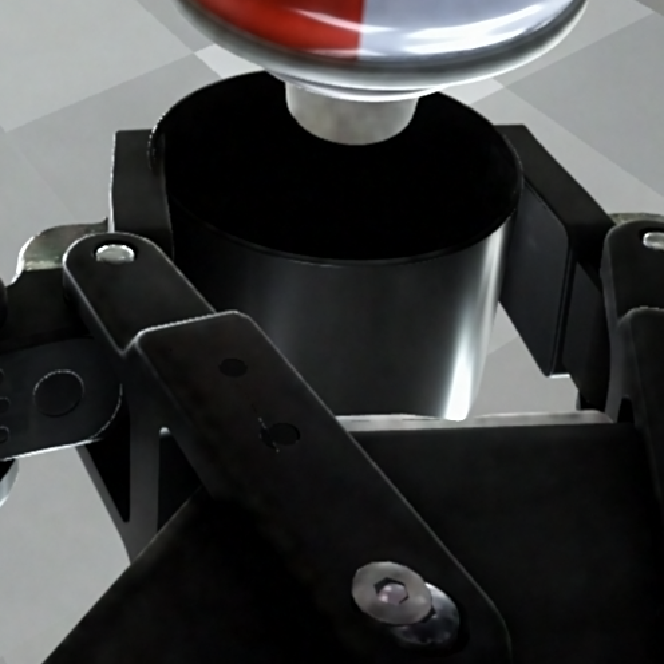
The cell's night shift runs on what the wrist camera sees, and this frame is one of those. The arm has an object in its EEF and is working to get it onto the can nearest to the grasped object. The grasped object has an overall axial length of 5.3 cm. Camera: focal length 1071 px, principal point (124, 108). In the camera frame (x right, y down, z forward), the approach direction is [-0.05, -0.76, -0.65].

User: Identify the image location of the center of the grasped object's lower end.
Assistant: (330, 150)
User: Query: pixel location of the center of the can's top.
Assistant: (350, 105)
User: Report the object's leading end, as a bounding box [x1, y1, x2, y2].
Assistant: [148, 65, 522, 264]
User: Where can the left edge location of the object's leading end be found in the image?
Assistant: (151, 131)
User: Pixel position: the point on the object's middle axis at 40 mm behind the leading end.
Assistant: (311, 358)
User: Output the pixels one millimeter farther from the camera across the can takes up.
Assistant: 4.8
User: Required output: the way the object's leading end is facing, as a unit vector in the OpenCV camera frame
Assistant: [-0.02, -0.87, -0.50]
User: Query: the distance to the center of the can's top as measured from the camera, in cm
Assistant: 14.6 cm
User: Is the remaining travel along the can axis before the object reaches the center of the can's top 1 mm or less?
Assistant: No
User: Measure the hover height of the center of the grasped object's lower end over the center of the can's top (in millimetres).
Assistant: 12 mm
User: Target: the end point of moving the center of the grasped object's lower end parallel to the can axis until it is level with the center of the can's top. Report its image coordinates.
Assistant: (337, 85)
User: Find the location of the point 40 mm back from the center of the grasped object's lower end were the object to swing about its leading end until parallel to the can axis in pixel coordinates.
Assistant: (312, 324)
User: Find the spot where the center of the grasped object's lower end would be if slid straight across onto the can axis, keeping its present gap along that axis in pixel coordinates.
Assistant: (342, 170)
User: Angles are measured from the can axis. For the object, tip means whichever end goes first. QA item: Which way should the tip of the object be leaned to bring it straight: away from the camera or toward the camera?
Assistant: The tip should be leaned 11° toward the camera.
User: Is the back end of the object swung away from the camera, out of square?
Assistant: No
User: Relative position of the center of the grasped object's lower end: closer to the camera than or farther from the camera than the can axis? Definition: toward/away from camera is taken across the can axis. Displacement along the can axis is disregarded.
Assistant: Farther
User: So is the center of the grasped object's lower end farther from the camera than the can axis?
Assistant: Yes
